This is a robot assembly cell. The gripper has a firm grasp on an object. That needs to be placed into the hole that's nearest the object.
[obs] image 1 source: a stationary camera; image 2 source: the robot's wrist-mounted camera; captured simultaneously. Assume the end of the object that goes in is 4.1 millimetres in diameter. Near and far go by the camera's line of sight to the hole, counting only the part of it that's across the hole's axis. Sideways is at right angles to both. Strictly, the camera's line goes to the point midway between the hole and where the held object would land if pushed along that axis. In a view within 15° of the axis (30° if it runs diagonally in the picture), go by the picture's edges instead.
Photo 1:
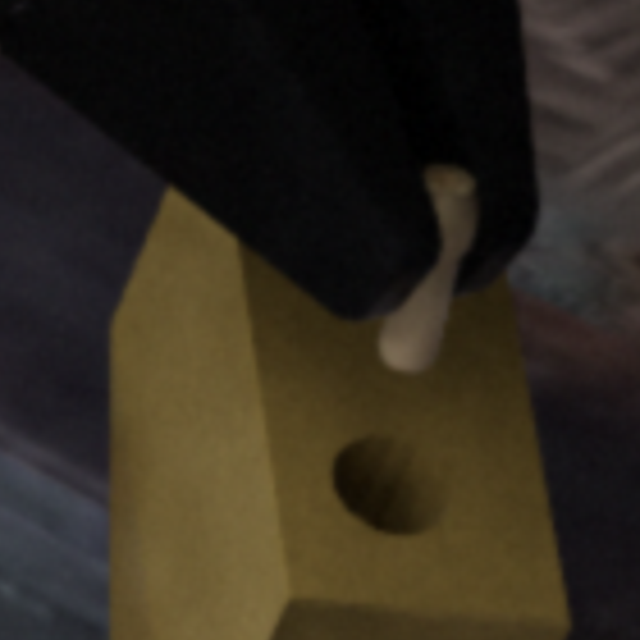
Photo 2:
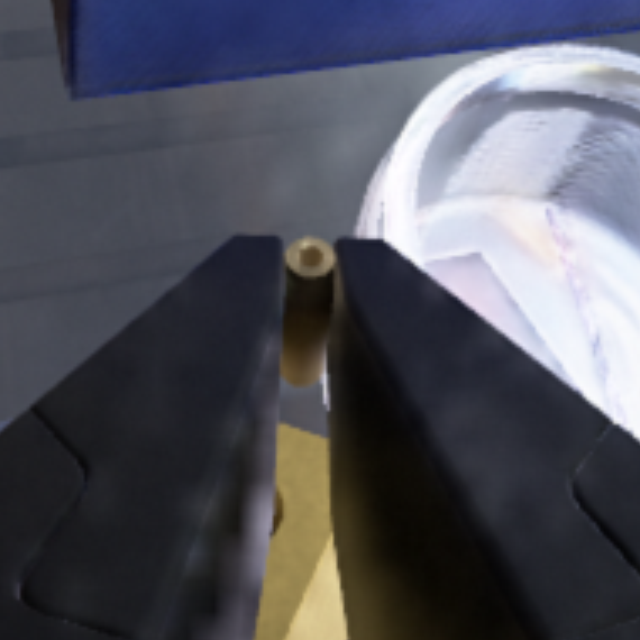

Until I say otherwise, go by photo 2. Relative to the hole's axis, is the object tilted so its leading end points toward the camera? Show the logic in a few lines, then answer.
Leading end at (301, 368)
10 mm back along its center line: (306, 299)
If it were straight, that would be at (308, 277)
The difference has a component of 19.7 px toward the camera
At about 8.29 px/mm, that's 19.7 / 8.29 = 2.4 mm
Its rear end leans asin(2.4 / 10) = 14° that way, so its leading end points away from the camera
=> No
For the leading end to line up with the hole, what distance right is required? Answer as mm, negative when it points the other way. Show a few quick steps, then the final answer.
Leading end at (301, 368), hole at (235, 508)
Gap along the axis ≈ 17.2 mm
Pushed straight in, it lands at (290, 507)
Its miss has a component of 54.8 px right
Scale that way ≈ 10.78 px/mm
Offset = 54.8 / 10.78 = 5.1 mm
=> -5.1
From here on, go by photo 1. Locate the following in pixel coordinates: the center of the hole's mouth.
(391, 485)
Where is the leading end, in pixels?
(406, 356)
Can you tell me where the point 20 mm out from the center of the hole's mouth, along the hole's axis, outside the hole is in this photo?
(475, 313)
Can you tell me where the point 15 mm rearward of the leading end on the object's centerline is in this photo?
(446, 186)
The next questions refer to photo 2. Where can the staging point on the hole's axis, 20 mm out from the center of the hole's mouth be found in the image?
(242, 344)
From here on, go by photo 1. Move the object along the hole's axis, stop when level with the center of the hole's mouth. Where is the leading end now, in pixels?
(335, 504)
